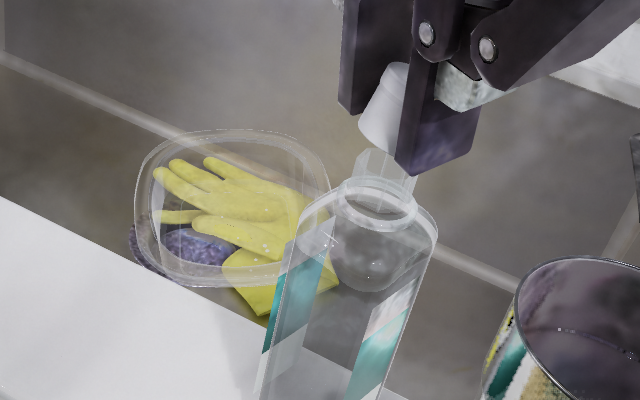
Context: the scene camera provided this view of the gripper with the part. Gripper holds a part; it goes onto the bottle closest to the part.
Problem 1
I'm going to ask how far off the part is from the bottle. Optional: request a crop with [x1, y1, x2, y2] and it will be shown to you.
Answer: [320, 90, 450, 220]
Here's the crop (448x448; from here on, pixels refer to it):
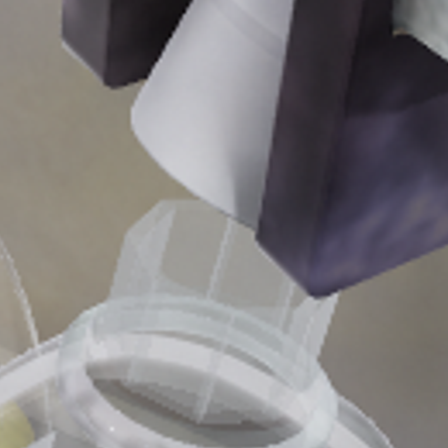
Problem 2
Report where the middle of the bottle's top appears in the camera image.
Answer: [235, 256]
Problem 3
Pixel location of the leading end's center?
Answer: [257, 177]
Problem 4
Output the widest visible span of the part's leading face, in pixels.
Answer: 288 px
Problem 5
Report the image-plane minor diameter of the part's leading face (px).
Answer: 95 px
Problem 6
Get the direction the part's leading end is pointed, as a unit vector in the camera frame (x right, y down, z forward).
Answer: [-0.42, 0.80, 0.43]
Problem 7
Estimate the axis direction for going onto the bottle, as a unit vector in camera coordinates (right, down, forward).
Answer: [-0.19, 0.79, 0.58]
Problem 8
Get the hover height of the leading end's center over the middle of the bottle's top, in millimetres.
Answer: 8.0 mm
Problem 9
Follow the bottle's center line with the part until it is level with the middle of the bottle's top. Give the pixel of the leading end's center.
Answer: [233, 258]
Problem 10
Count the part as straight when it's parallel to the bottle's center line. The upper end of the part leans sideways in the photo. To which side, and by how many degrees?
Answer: Right, 12.2°
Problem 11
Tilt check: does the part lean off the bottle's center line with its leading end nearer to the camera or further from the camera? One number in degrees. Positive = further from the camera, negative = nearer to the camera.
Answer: -10.6
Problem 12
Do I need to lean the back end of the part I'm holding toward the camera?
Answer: Yes.
